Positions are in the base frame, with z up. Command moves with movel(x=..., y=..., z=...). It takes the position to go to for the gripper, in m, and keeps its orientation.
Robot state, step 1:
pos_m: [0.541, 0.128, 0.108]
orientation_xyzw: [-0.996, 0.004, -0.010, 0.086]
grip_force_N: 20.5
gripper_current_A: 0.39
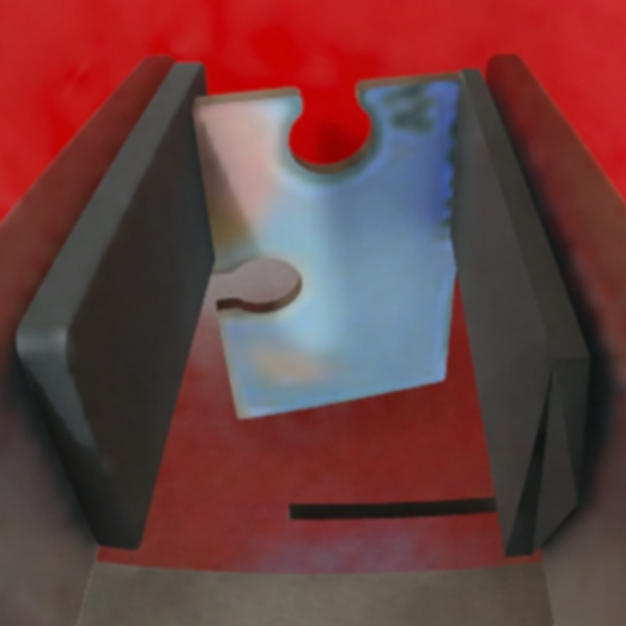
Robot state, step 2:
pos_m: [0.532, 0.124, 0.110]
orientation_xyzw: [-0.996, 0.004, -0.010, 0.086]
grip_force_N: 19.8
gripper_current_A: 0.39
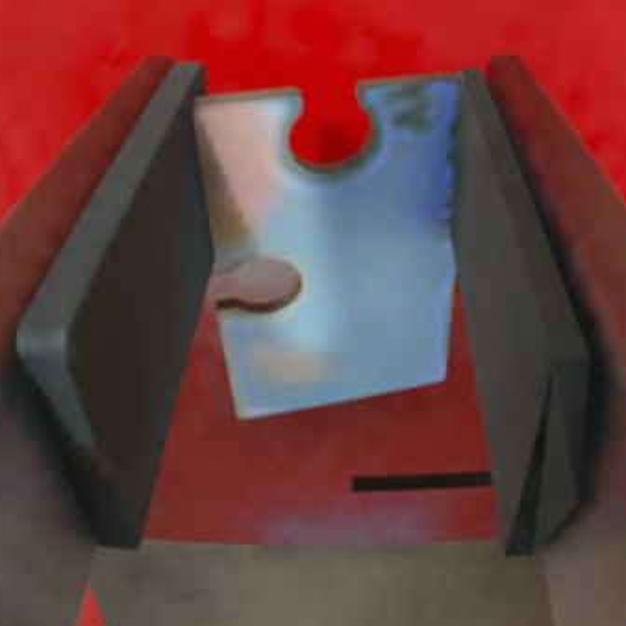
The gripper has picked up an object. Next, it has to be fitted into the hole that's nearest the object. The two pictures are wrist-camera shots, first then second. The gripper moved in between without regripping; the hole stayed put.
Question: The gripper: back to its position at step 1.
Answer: movel(x=0.541, y=0.128, z=0.108)

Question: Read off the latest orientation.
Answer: [-0.996, 0.004, -0.010, 0.086]
